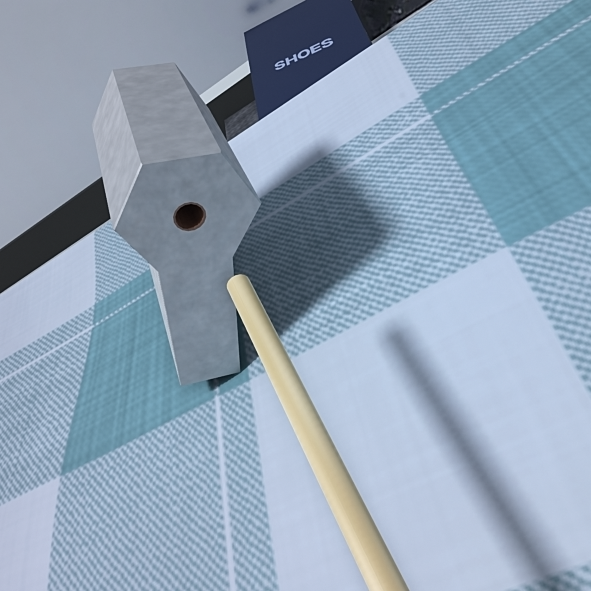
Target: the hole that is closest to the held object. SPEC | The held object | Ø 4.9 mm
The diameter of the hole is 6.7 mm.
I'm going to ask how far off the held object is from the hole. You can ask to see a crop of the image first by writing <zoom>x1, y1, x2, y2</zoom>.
<zoom>110, 180, 300, 370</zoom>
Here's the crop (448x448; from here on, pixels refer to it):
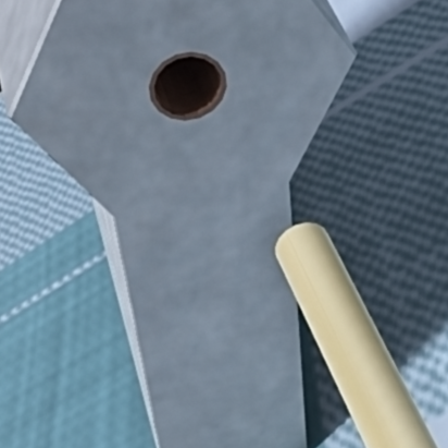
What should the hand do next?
Swing the held object's back end 2° left and 4° to the near side, pivoting on its leading end. Shift the held object 4 mm left and 3 mm to the near side. Then slide it straight in.
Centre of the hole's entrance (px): [188, 86]
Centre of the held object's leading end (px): [300, 241]
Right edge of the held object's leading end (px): [325, 230]
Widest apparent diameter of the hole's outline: 68 px
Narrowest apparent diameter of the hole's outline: 58 px
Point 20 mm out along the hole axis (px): [231, 200]
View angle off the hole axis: 32°
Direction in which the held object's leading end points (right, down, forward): [-0.37, -0.64, 0.68]
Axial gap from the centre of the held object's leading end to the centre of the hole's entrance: 25 mm
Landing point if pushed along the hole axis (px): [238, 96]
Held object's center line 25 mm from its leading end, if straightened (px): [380, 431]
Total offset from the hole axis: 5 mm
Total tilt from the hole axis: 5°
